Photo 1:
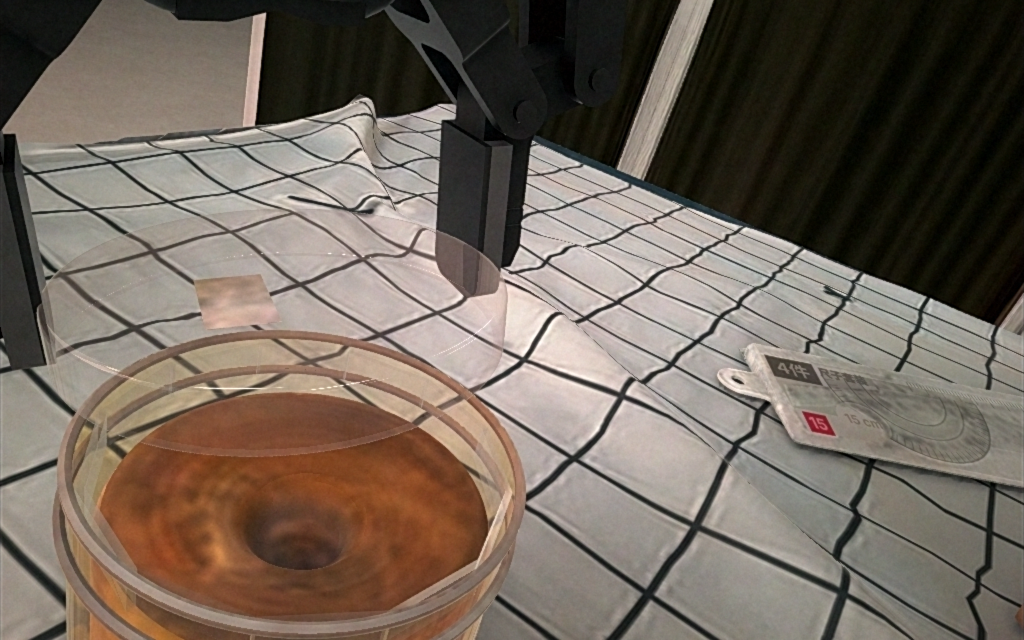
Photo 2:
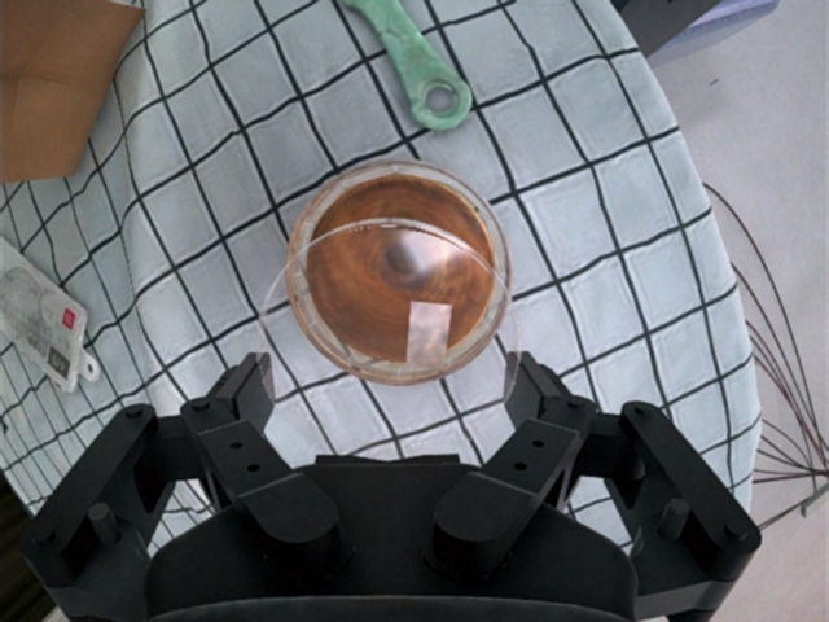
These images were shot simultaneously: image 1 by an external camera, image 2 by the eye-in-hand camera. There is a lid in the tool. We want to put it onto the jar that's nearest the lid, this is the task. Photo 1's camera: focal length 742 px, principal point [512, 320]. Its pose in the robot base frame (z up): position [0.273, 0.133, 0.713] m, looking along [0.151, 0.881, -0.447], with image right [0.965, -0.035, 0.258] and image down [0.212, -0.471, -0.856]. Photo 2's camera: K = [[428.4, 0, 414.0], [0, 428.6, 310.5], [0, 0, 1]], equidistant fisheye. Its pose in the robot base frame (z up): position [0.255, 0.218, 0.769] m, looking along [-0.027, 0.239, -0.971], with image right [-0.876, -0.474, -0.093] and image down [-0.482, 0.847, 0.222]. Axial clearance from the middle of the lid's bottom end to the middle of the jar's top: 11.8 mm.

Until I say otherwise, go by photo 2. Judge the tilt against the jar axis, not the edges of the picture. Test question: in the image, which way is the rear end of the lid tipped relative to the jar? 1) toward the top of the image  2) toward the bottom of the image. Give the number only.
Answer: 2
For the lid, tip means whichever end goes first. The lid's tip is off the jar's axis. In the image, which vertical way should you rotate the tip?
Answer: Down
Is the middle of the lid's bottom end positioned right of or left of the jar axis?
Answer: left
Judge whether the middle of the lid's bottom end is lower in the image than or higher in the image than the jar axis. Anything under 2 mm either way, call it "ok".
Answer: lower
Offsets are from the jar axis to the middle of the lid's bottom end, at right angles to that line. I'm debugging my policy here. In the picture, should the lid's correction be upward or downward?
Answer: Upward
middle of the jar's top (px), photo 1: [314, 443]
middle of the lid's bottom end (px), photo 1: [293, 329]
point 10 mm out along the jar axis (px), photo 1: [322, 400]
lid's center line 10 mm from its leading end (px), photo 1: [291, 284]
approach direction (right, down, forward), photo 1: [-0.26, 0.86, 0.45]
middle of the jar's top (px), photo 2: [394, 276]
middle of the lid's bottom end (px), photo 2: [388, 345]
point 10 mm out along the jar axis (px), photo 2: [390, 280]
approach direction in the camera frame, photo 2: [0.09, -0.22, 0.97]
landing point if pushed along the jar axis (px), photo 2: [393, 336]
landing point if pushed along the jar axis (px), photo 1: [286, 377]
